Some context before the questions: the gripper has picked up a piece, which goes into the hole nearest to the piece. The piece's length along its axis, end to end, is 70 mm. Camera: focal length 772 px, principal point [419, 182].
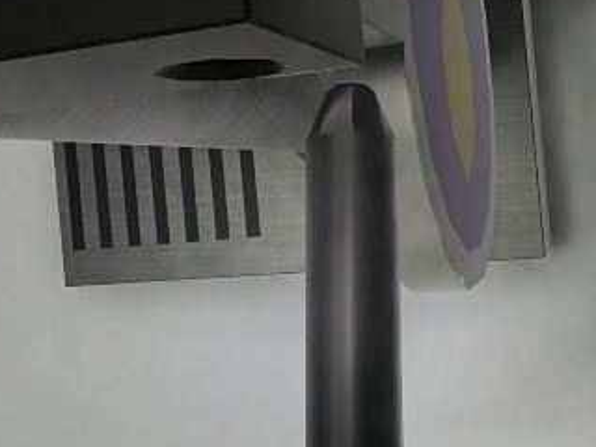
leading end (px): [350, 88]
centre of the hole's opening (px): [222, 65]
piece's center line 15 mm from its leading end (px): [353, 298]
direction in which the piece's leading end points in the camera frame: [-0.03, -0.98, 0.17]
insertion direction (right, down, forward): [-0.09, -1.00, 0.00]
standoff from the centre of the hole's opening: 2.6 mm
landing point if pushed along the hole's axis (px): [347, 52]
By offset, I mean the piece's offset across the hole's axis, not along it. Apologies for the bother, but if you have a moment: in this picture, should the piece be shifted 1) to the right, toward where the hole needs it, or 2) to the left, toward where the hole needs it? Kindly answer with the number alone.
2
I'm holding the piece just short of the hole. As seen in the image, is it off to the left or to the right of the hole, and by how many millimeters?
To the right, 9.0 mm
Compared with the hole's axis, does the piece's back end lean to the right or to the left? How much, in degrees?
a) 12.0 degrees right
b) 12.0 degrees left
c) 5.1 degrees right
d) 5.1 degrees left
d
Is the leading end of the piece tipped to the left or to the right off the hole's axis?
right
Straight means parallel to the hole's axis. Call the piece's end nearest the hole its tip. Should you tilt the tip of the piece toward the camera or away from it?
toward
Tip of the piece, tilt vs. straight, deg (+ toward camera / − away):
-9.2°
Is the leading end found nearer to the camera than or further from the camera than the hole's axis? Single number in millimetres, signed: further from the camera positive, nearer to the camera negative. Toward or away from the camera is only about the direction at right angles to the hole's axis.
-2.4
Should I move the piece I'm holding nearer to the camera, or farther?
I should move it farther.
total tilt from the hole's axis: 10.5 degrees
